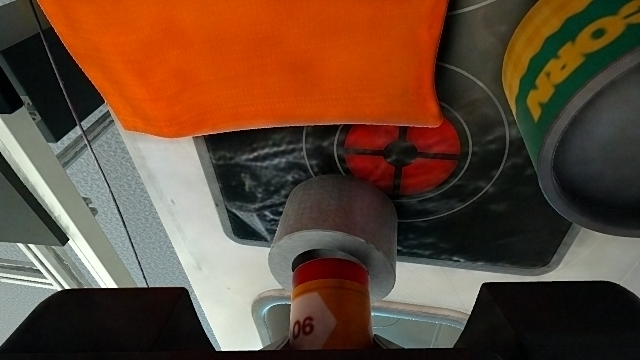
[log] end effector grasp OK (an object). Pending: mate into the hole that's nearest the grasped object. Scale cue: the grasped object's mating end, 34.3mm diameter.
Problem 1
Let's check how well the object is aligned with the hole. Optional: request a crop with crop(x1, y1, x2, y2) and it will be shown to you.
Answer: crop(250, 170, 440, 360)
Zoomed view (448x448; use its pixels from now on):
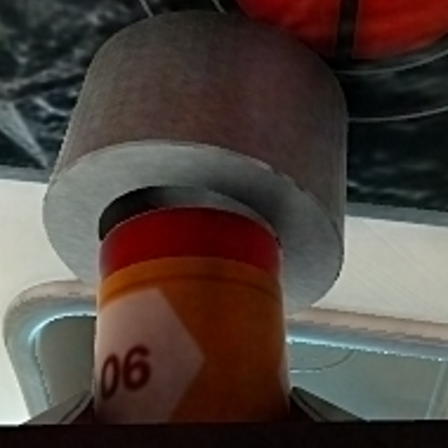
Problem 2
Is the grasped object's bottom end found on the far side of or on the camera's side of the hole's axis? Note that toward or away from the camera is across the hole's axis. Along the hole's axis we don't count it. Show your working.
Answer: Leading end at (189, 244), hole at (188, 245)
Gap along the axis ≈ 3.7 mm
Pushed straight in, it lands at (192, 228)
Its miss has a component of 17.0 px towards the camera
Scale that way ≈ 2.99 px/mm
Offset = 17.0 / 2.99 = 5.7 mm
Answer: camera's side
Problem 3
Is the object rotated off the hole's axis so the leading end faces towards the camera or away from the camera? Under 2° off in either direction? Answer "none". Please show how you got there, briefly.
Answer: If it were straight, the object would be seen about 56° from end-on
It's seen about 63° from end-on
Its back end leans 63 - 56 = 7° away from the camera, so its leading end points towards the camera
Answer: towards
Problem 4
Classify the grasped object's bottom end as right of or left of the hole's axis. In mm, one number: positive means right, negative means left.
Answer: 0.1
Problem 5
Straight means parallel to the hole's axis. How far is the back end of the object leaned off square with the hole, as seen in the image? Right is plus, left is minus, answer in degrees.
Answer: 10°
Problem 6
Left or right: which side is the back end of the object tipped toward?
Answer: Right
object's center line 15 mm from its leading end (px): (190, 321)
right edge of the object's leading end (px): (276, 247)
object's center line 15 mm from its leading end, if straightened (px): (176, 314)
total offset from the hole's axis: 5.7 mm
